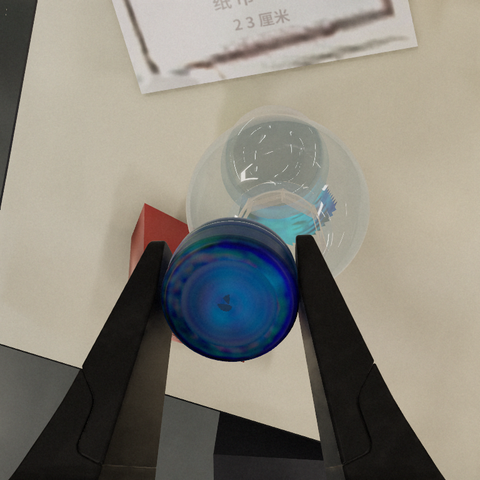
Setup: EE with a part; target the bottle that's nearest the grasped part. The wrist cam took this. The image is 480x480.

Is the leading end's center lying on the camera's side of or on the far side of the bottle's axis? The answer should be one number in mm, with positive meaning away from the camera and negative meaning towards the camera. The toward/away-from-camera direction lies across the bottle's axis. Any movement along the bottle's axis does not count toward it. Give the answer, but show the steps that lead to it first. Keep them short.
Leading end at (233, 276), bottle at (278, 245)
Gap along the axis ≈ 12.3 mm
Pushed straight on, it lands at (237, 259)
Its miss has a component of 17.0 px away from the camera
Scale that way ≈ 3.34 px/mm
Offset = 17.0 / 3.34 = 5.1 mm
=> 5.1
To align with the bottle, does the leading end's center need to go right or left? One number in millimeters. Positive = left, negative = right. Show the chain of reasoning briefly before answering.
Leading end at (233, 276), bottle at (278, 245)
Gap along the axis ≈ 12.3 mm
Pushed straight on, it lands at (237, 259)
Its miss has a component of 40.2 px left
Scale that way ≈ 3.56 px/mm
Offset = 40.2 / 3.56 = 11.3 mm
=> -11.3
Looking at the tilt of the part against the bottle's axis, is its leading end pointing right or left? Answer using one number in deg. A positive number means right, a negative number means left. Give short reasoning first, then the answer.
Leading end at (233, 276)
10 mm back along its center line: (230, 293)
If it were straight, that would be at (230, 293)
The difference has a component of 0.3 px right
At about 4.23 px/mm, that's 0.3 / 4.23 = 0.1 mm
Its tail end leans asin(0.1 / 10) = 1° that way, so its leading end points left
=> -1
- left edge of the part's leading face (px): (171, 271)
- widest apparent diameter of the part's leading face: 125 px
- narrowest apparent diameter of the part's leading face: 114 px
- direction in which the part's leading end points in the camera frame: [0.06, -0.33, 0.94]
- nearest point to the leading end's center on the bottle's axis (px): (279, 261)
